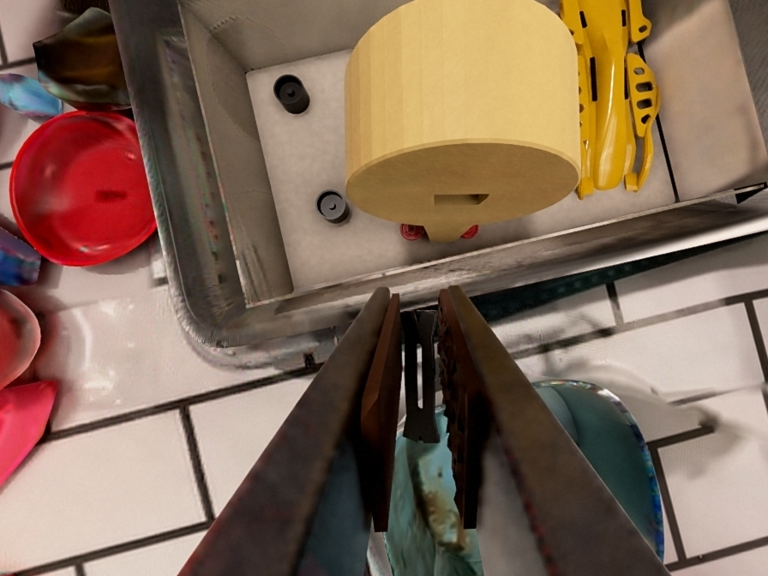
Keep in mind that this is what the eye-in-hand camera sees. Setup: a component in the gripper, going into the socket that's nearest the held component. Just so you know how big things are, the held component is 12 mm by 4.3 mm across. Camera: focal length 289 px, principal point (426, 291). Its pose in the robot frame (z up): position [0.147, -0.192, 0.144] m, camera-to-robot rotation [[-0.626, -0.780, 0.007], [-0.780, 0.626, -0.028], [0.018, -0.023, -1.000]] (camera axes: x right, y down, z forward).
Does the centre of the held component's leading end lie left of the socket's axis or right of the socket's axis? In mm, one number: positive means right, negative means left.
-12.6

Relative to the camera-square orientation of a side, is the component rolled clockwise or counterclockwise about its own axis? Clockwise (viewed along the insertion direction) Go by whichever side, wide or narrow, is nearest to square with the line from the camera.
Counterclockwise

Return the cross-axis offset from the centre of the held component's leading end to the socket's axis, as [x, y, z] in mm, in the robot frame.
[-7.8, -10.1, -2.2]

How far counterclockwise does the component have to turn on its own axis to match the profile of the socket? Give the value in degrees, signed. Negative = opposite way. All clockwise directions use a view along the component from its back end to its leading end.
-21

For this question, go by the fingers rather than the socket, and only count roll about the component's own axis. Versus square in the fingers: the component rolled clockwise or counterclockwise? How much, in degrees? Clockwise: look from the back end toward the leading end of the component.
Counterclockwise, 22 degrees

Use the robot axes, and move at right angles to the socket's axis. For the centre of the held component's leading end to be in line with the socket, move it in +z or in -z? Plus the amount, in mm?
-z, 2.2 mm

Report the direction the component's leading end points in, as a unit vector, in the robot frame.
[0.79, -0.61, 0.02]

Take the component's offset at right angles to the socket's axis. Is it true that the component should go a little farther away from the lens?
Yes

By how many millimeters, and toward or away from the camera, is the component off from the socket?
3.1 mm toward the camera.

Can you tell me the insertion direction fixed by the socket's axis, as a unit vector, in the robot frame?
[0.79, -0.61, 0.00]

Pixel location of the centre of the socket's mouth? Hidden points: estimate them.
(458, 200)

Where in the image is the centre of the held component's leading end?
(420, 309)

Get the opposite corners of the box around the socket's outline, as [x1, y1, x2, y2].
[430, 193, 488, 205]

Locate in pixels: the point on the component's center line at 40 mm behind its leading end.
(422, 440)

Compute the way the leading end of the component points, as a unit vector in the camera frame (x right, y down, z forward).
[-0.02, -1.00, 0.00]

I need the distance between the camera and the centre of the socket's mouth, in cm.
9.7 cm

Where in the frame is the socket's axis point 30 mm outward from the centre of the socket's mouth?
(460, 294)

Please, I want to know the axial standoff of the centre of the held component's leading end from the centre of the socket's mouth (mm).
34.6 mm

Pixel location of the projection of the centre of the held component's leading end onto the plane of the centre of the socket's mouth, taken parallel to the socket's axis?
(418, 198)
